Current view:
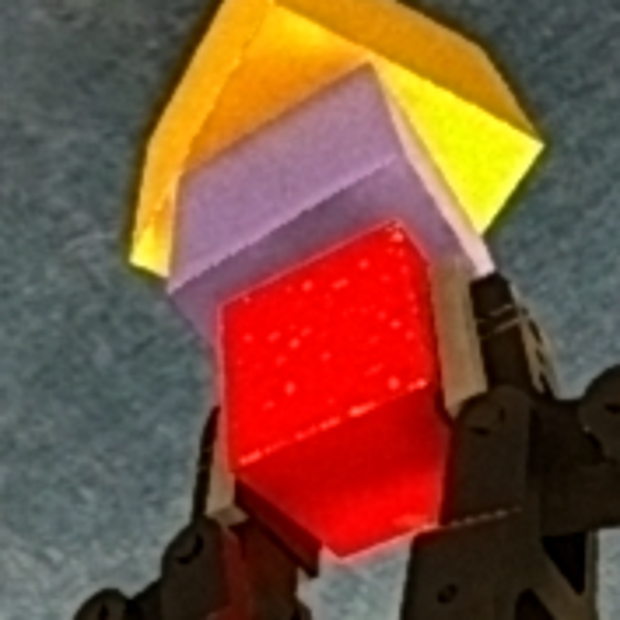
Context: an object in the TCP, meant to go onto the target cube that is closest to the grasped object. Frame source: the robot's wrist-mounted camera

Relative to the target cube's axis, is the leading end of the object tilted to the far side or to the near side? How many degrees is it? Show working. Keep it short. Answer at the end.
Leading end at [355, 320]
30 mm back along its center line: [376, 457]
If it were straight, that would be at [375, 426]
The difference has a component of 34.9 px to the far side
At about 4.91 px/mm, that's 34.9 / 4.91 = 7.1 mm
Its back end leans asin(7.1 / 30) = 14° that way, so its leading end points to the near side
Answer: 14 deg to the near side
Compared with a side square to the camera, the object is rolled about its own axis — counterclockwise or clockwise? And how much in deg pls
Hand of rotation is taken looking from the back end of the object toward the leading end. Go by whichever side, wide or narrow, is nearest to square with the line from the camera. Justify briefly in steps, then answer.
Across its leading end, its midline runs from [273, 359] to [443, 280]
Square to the camera, that would run from [258, 335] to [452, 306]
So it's rolled about 23° counterclockwise
Answer: 23 deg counterclockwise
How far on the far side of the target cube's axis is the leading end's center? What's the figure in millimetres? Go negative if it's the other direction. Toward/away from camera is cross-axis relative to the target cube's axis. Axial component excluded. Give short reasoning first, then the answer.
Leading end at [355, 320], target cube at [353, 323]
Gap along the axis ≈ 7.3 mm
Pushed straight on, it lands at [351, 299]
Its miss has a component of 24.2 px to the near side
Scale that way ≈ 4.58 px/mm
Offset = 24.2 / 4.58 = 5.3 mm
Answer: -5.3
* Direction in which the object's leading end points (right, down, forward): [-0.09, -0.78, 0.62]
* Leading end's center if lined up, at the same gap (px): [357, 345]
